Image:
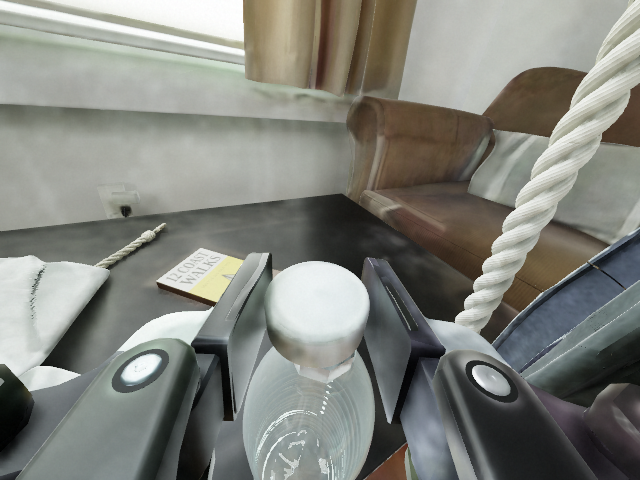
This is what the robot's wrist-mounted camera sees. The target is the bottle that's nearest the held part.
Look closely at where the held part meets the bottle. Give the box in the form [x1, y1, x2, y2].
[200, 260, 360, 420]
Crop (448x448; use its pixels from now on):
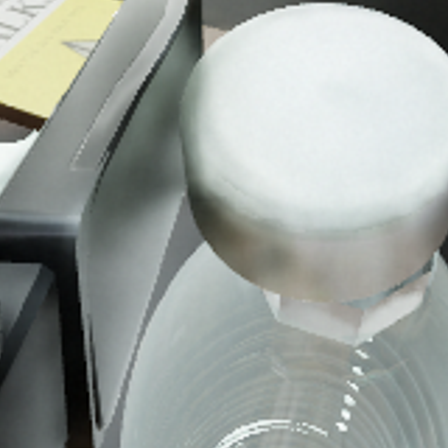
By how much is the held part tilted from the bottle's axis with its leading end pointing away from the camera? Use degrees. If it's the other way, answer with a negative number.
1.0
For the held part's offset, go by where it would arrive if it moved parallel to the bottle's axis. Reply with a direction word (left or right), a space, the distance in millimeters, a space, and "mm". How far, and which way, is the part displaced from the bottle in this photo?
left 3 mm
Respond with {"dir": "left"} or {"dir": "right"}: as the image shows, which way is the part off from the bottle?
{"dir": "left"}
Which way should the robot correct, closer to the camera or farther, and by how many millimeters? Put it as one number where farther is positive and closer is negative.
+3 mm
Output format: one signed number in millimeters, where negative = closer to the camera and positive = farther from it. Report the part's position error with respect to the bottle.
-3
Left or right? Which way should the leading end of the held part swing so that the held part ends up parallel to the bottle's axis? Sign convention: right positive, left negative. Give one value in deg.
-3.4
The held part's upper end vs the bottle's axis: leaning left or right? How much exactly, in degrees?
Left, 3.4°
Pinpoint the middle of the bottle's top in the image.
[345, 206]
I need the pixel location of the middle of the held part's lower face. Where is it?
[324, 165]
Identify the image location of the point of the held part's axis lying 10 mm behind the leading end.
[328, 103]
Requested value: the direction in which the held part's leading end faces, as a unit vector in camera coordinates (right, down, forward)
[-0.05, 0.83, 0.56]
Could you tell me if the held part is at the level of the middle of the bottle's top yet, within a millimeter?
No
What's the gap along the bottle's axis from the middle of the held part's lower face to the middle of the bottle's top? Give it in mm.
11 mm
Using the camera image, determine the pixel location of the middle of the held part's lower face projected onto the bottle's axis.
[356, 150]
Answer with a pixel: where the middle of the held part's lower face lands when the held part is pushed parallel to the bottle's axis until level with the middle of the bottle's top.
[315, 221]
